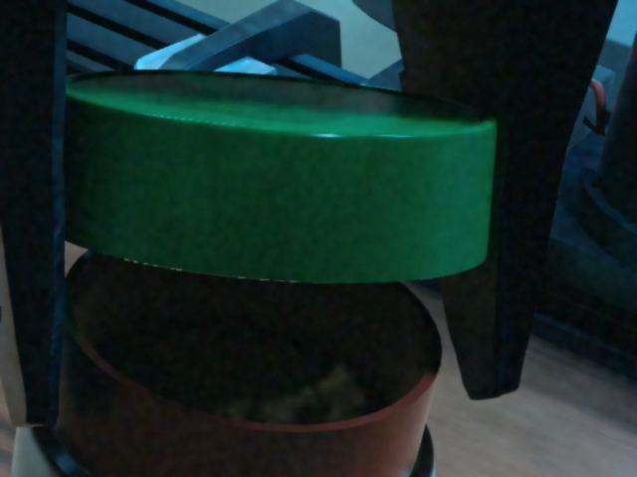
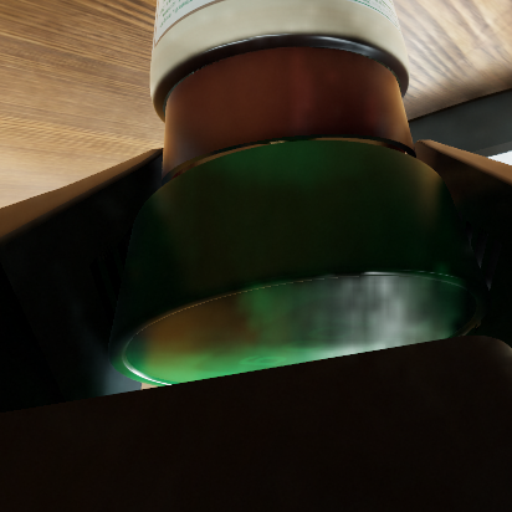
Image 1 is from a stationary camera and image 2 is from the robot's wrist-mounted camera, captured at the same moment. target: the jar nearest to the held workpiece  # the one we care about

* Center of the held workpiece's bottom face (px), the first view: (264, 233)
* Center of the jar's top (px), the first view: (254, 315)
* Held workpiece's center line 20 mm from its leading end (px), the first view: (275, 101)
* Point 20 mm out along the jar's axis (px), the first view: (276, 203)
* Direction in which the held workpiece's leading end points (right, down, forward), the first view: [-0.09, 0.98, 0.19]
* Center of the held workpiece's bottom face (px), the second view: (298, 238)
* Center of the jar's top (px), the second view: (293, 180)
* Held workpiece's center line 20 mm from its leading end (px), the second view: (308, 344)
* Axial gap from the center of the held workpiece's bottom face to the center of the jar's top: 1.34 cm
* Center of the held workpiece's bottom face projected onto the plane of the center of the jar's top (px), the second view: (292, 178)
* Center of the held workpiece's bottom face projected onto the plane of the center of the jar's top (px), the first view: (249, 307)
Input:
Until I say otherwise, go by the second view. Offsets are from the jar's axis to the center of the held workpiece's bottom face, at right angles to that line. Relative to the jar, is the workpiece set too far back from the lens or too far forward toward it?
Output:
Too far forward toward the lens, 2.5 mm.
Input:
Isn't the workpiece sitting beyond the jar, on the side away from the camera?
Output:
No
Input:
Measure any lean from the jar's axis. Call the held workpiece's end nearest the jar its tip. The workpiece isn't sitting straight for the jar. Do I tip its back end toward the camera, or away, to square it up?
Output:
Away
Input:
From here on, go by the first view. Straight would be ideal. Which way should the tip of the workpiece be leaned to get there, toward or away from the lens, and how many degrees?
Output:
Away from the lens, 18.3°
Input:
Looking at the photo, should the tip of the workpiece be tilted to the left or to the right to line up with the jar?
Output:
To the left.
